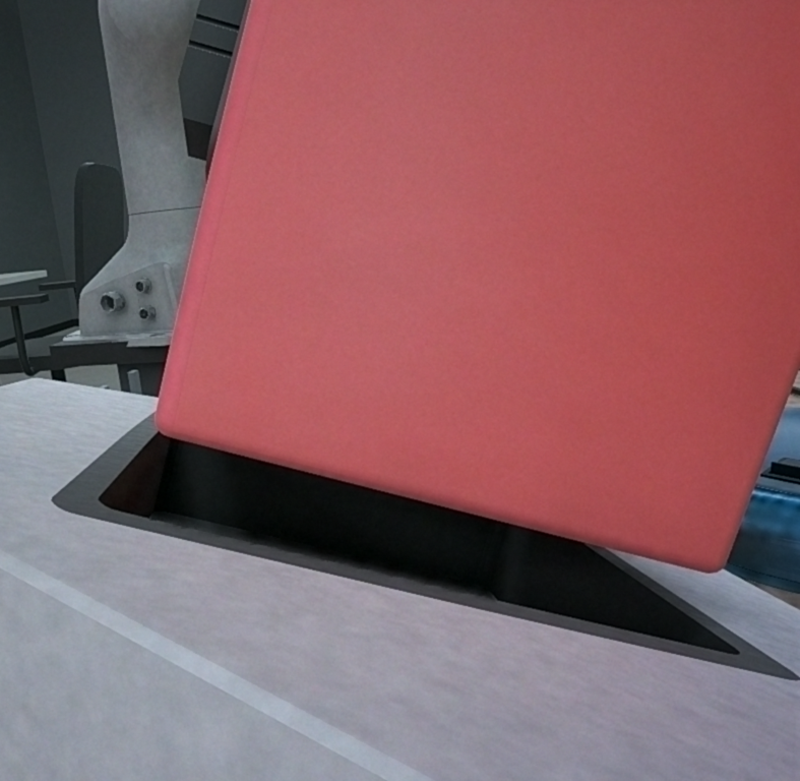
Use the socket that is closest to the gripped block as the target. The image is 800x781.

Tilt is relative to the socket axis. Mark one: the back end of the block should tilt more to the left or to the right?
left

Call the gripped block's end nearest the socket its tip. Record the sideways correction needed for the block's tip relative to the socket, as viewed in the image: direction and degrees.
Right, 1.5°

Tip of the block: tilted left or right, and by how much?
Left by 1.5°

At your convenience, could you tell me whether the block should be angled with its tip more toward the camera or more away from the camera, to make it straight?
Toward

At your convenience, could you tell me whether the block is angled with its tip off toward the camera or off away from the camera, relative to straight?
Away

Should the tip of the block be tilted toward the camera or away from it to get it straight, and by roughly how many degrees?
Toward the camera, 3.2°

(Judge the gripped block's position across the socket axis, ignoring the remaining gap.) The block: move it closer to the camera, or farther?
Closer

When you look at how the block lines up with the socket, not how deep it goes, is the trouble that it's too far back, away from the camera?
Yes

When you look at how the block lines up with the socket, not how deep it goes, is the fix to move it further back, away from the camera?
No
